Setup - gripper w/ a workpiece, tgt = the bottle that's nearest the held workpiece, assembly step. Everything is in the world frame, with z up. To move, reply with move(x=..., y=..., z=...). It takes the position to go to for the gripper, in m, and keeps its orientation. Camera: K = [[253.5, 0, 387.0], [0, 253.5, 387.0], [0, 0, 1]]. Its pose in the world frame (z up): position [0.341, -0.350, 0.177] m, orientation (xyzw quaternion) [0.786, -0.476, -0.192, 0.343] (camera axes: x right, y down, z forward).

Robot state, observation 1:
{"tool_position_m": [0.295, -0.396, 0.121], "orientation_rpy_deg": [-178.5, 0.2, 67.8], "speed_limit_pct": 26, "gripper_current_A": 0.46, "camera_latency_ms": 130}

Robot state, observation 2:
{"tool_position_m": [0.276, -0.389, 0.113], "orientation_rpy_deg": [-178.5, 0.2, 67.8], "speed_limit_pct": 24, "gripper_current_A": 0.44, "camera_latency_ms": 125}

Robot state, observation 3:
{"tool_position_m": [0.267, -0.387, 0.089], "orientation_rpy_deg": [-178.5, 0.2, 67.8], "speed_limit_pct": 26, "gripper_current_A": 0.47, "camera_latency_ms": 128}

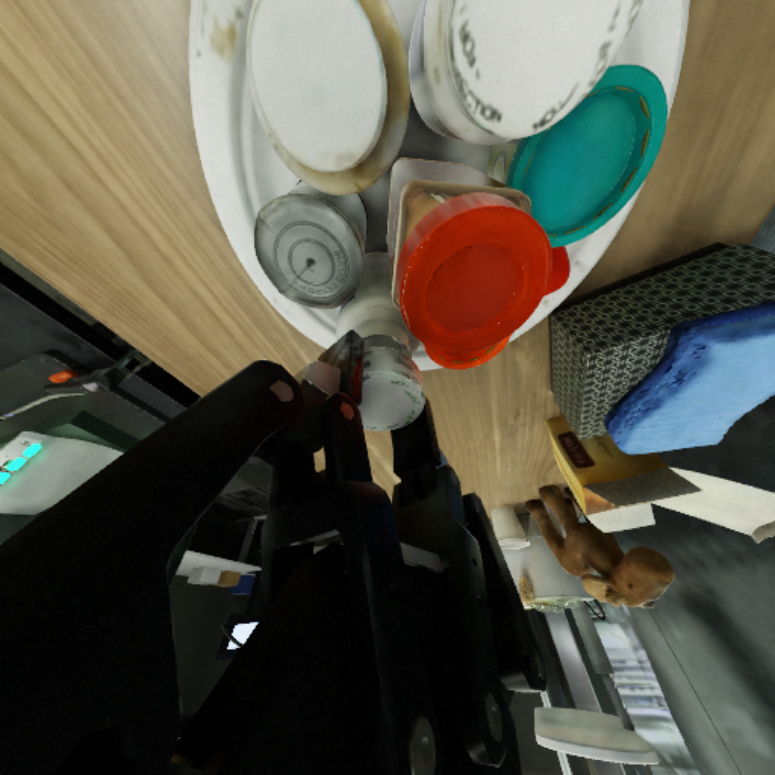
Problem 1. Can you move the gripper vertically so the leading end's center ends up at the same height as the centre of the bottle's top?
move(x=0.267, y=-0.387, z=0.081)

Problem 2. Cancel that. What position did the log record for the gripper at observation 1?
[0.295, -0.396, 0.121]

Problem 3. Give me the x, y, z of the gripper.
[0.267, -0.387, 0.089]

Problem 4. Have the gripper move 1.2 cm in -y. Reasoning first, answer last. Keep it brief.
Now at [0.267, -0.387, 0.089]
Move by [0.000, -0.012, 0.000]
x: 0.267 + 0.000 = 0.267
y: -0.387 - 0.012 = -0.399
z: 0.089 + 0.000 = 0.089
Answer: move(x=0.267, y=-0.399, z=0.089)
